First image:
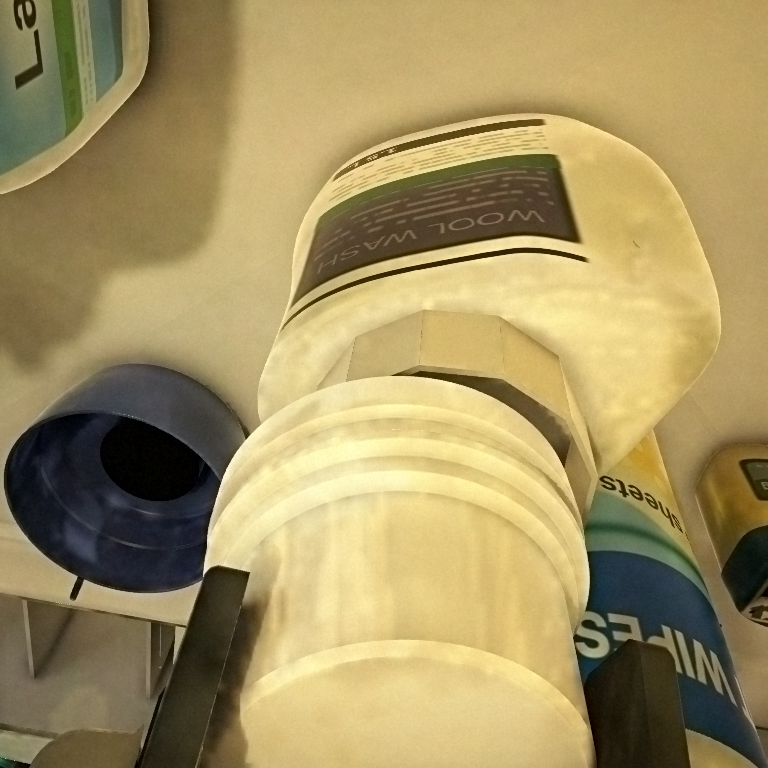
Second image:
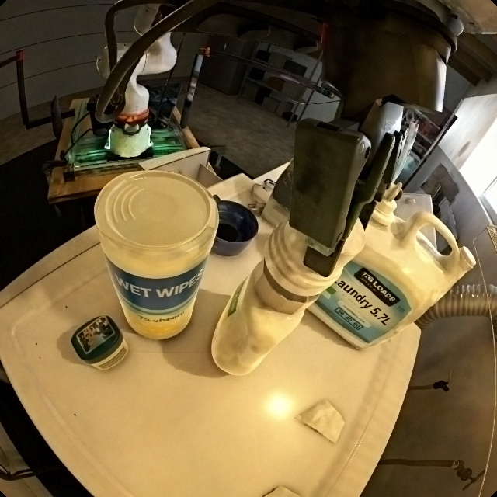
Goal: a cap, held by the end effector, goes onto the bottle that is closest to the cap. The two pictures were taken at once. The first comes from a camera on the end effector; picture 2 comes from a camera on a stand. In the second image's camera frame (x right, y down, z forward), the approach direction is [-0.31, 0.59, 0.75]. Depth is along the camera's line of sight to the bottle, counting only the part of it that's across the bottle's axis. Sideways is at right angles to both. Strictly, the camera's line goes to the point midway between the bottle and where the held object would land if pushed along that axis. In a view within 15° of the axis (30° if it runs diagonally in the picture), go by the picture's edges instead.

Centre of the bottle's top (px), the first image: [444, 494]
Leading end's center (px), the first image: [394, 521]
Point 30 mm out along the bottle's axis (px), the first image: [441, 596]
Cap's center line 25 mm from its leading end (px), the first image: [395, 606]
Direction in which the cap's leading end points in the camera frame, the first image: [0.00, -0.48, 0.88]
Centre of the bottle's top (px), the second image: [295, 272]
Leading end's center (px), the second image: [300, 260]
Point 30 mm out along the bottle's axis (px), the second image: [311, 254]
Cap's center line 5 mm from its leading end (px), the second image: [302, 257]
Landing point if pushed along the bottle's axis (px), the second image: [296, 264]
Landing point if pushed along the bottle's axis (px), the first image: [396, 501]
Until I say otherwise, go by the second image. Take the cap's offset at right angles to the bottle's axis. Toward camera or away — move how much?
10 mm toward the camera.
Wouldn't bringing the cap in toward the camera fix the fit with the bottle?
Yes
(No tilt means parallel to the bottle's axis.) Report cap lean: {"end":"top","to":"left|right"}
{"end":"top","to":"right"}
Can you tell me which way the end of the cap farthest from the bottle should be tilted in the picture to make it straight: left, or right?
Left
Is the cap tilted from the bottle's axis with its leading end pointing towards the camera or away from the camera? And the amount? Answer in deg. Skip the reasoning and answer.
4.1° away
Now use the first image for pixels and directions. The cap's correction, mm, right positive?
10 mm
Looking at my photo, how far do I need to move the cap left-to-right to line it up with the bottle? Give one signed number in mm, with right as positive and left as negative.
+10 mm
